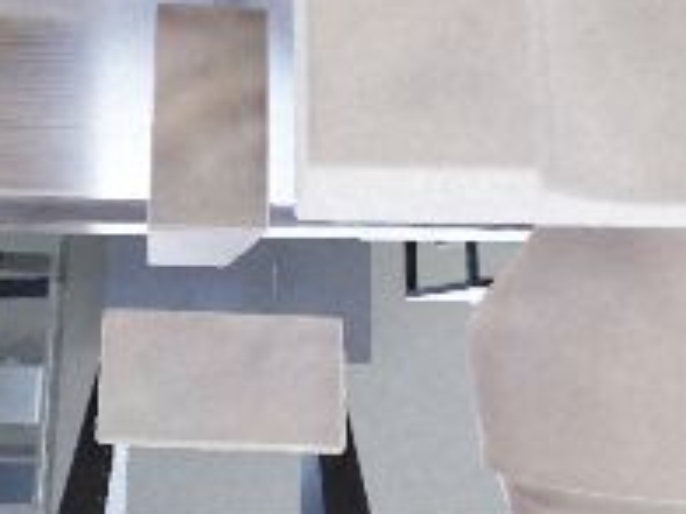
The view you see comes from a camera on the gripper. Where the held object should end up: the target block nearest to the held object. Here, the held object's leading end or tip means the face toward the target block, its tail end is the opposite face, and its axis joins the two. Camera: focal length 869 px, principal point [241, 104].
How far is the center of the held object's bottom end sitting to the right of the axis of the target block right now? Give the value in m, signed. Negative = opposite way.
0.004

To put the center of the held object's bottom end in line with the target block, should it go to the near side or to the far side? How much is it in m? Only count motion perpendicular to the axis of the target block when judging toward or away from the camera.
Unclear from this view: probably between 0.011 m to the near side and 0.015 m to the far side. A closer look or another angle would help.

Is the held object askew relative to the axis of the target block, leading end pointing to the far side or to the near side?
Far side

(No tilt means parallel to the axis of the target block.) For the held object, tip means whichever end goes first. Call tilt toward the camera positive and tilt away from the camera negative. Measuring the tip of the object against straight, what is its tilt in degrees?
-4°

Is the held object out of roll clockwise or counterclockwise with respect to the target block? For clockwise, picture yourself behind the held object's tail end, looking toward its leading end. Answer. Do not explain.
Counterclockwise

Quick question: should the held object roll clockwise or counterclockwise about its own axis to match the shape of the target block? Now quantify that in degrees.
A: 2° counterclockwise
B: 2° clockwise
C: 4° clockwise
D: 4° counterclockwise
C

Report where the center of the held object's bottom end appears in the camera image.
[218, 329]

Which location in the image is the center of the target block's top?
[195, 252]

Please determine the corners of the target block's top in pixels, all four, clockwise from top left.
[143, 228], [272, 233], [228, 267], [145, 264]

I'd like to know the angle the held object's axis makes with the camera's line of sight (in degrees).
86°

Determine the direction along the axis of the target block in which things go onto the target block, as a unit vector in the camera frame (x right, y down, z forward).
[0.02, -0.97, 0.25]

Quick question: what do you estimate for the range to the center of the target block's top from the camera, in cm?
13.6 cm

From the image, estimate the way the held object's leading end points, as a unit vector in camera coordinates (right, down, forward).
[0.04, -0.95, 0.31]

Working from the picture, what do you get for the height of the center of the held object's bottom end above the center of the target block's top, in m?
0.011 m

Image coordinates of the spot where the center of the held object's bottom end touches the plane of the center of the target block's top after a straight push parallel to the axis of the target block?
[220, 252]

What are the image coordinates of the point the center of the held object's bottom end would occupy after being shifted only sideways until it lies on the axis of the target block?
[192, 328]
